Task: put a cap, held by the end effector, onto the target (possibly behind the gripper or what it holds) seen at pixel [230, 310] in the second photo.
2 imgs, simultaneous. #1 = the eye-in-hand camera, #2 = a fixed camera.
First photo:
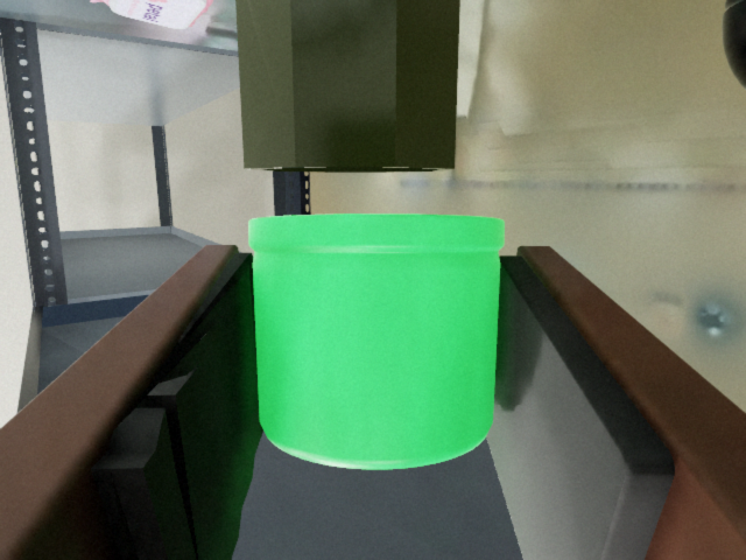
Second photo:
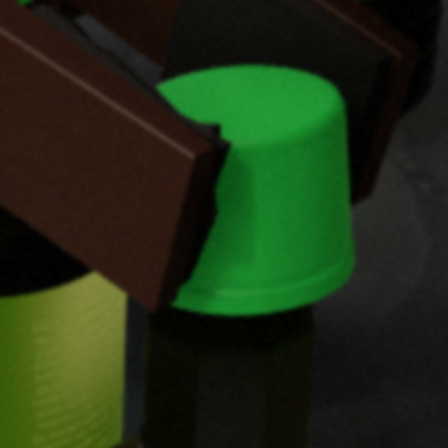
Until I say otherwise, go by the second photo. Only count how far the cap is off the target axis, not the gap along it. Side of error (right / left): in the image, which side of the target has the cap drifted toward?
Right
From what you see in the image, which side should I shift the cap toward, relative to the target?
The left
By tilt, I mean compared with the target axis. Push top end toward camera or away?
toward
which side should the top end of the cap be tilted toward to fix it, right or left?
right
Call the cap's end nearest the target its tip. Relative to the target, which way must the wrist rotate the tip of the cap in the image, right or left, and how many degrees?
Left, 6 degrees
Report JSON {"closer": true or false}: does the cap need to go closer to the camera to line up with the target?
{"closer": true}
